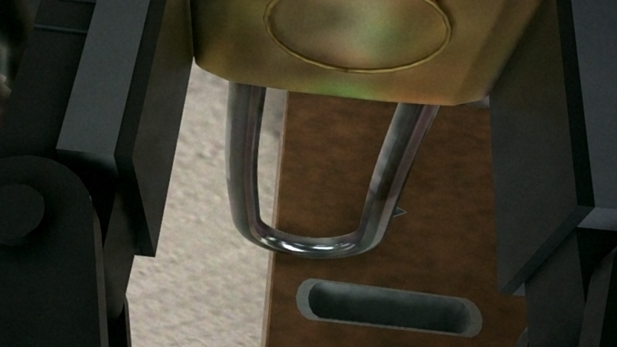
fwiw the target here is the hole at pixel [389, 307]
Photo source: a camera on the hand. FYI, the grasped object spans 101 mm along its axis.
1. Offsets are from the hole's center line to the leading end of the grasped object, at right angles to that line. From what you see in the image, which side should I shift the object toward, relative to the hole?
The right

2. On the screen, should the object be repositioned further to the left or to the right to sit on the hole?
It should be repositioned further to the right.

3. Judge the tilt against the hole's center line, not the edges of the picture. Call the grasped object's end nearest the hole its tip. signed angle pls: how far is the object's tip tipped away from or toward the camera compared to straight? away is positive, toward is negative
+16°

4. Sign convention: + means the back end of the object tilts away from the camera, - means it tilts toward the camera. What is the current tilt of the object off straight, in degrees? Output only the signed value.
-16

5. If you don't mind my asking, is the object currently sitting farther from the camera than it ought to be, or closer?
farther
